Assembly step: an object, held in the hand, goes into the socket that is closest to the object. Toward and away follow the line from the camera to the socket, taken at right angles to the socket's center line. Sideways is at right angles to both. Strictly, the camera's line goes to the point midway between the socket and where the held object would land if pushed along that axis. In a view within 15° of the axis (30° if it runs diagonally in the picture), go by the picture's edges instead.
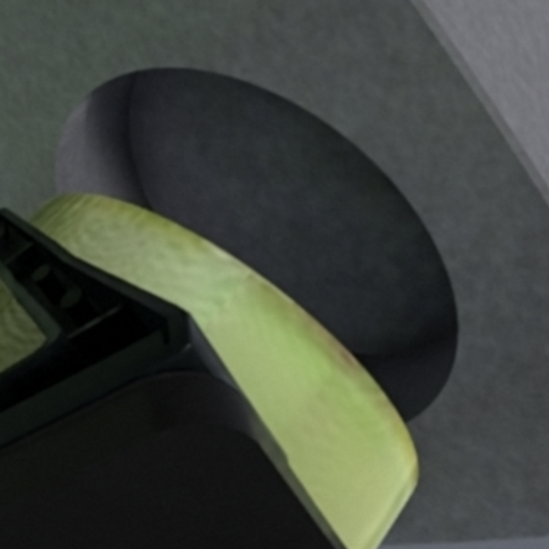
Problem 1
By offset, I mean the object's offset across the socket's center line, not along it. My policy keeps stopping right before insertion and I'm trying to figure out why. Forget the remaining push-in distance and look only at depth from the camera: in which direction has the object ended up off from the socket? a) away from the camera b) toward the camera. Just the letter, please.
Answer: a
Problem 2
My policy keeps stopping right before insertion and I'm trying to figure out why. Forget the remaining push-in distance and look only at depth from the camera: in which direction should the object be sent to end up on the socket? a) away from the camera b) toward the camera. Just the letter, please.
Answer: b
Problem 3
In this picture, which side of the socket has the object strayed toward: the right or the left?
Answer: It has strayed toward the right.
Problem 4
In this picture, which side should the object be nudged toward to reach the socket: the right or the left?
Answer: It should be nudged toward the left.
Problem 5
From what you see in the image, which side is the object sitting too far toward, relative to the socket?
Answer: The right
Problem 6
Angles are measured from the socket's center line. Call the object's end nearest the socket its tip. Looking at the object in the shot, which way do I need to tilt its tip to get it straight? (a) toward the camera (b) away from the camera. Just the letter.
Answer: b
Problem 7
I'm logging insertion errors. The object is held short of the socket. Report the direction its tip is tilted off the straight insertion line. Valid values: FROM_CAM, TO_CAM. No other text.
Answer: TO_CAM
